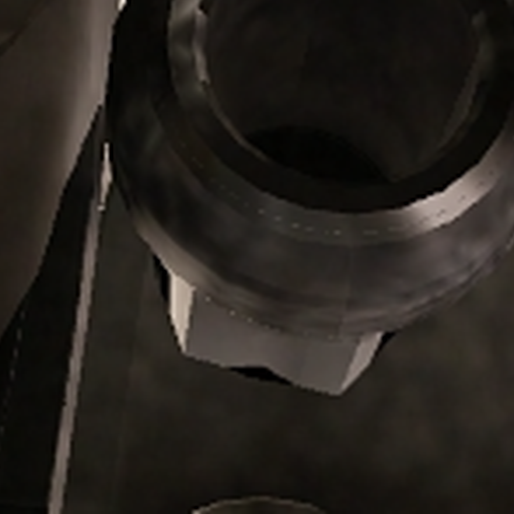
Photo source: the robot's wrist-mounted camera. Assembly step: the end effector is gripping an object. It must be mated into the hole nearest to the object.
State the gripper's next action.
Tilt the object's rear end 4° left and 13° down in the image, pivoting on its bottom. Shift the object 0.5 mm right and 2.6 mm up in the image. Then guide it straight in.
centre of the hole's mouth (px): x=288, y=240
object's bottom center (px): x=289, y=248
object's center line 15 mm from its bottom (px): x=314, y=151
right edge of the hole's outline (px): x=426, y=240
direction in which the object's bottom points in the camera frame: [-0.02, 0.53, 0.85]
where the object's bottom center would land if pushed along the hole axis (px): x=281, y=281
